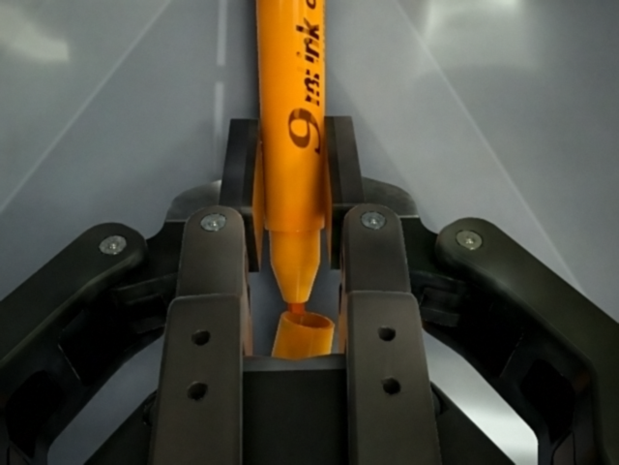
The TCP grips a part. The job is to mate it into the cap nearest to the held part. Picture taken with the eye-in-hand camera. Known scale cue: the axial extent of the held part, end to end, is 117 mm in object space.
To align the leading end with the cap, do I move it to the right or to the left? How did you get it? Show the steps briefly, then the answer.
Leading end at (297, 316), cap at (307, 319)
Gap along the axis ≈ 1.1 mm
Pushed straight in, it lands at (297, 320)
Its miss has a component of 10.3 px to the left
Scale that way ≈ 3.42 px/mm
Offset = 10.3 / 3.42 = 3.0 mm
Final answer: right
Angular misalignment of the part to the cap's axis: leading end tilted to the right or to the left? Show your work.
Leading end at (297, 316)
50 mm back along its center line: (294, 140)
If it were straight, that would be at (330, 144)
The difference has a component of 35.3 px to the left
At about 3.63 px/mm, that's 35.3 / 3.63 = 9.7 mm
Its tail end leans asin(9.7 / 50) = 11° that way, so its leading end points to the right
Final answer: right
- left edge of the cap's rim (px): (284, 315)
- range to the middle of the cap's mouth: 15.2 cm
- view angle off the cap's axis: 73 degrees
